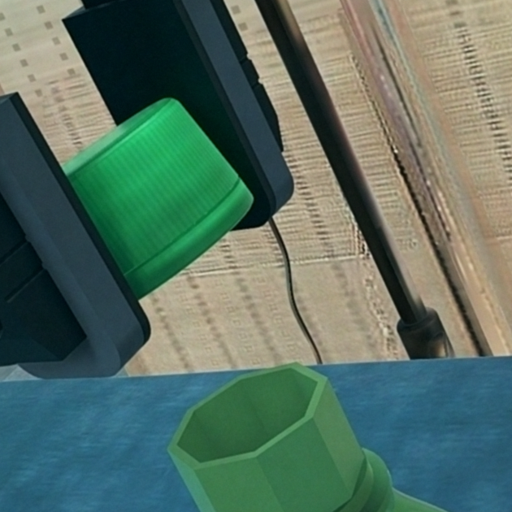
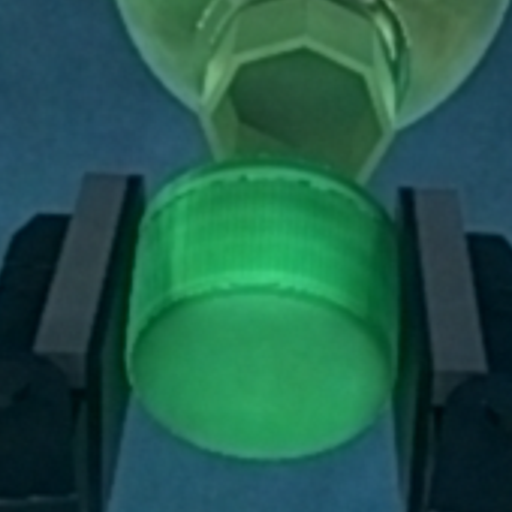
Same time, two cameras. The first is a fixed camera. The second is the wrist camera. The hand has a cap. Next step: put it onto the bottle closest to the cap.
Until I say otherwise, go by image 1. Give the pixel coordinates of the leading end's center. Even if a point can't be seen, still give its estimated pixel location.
(165, 261)
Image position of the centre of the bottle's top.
(247, 413)
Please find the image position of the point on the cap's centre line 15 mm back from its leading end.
(100, 174)
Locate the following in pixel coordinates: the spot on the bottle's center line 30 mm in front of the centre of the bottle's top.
(158, 237)
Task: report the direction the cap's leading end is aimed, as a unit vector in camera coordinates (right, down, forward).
[0.56, 0.80, 0.22]
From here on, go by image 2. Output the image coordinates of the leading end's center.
(268, 251)
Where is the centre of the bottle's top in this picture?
(297, 124)
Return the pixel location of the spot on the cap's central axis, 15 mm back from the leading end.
(261, 353)
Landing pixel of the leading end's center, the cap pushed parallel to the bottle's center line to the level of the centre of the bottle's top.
(279, 148)
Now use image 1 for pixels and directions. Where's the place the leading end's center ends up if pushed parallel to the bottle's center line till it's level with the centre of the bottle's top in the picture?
(237, 404)
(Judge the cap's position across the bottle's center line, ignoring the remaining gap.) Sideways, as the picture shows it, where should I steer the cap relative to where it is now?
Further right
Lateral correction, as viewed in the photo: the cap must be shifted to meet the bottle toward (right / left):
Right
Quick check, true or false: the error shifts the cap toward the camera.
False
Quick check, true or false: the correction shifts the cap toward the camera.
True
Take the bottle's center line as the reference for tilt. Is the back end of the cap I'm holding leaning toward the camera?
No.
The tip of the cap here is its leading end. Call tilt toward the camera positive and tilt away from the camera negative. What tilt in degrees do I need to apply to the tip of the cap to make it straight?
-10°
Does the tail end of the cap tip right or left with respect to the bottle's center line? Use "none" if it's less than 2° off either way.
Left
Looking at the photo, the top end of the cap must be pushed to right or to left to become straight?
right
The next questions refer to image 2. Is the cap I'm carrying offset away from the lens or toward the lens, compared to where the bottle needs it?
It's offset away from the lens.
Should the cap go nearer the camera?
Yes
